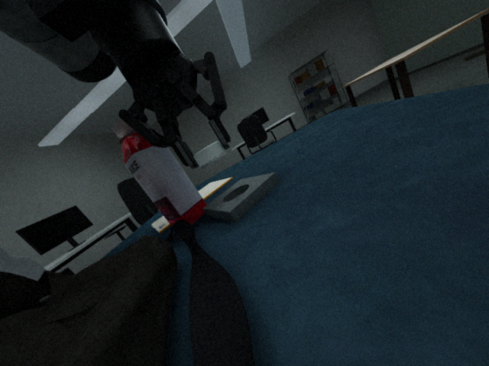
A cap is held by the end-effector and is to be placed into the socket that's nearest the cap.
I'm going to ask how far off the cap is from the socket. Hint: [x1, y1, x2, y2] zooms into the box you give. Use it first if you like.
[170, 130, 280, 240]
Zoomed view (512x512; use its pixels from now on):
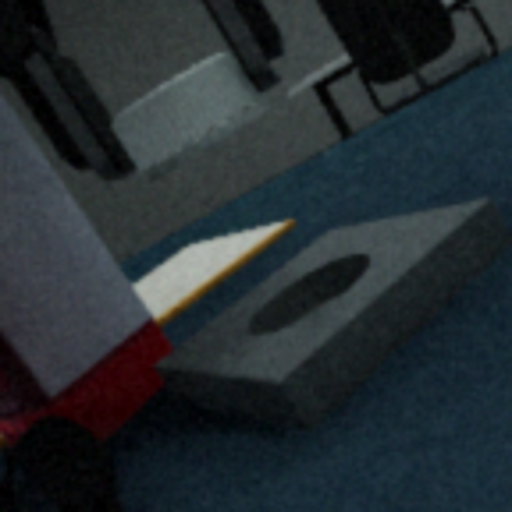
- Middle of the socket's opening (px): [308, 292]
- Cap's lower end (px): [209, 146]
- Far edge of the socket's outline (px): [299, 278]
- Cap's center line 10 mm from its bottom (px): [190, 115]
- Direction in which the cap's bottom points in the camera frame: [0.51, 0.83, 0.23]
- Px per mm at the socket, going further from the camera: 0.8
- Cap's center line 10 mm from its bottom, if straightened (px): [190, 115]
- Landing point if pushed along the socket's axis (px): [307, 300]
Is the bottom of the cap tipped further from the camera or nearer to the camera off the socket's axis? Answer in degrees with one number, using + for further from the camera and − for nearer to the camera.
-1
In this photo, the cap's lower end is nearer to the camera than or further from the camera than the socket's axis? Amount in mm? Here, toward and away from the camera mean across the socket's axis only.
Unclear from this view: somewhere between 14 mm nearer and 4 mm further. A closer look or another angle would help.
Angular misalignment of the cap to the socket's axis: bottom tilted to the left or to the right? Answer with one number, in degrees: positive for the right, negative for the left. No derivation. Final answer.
1
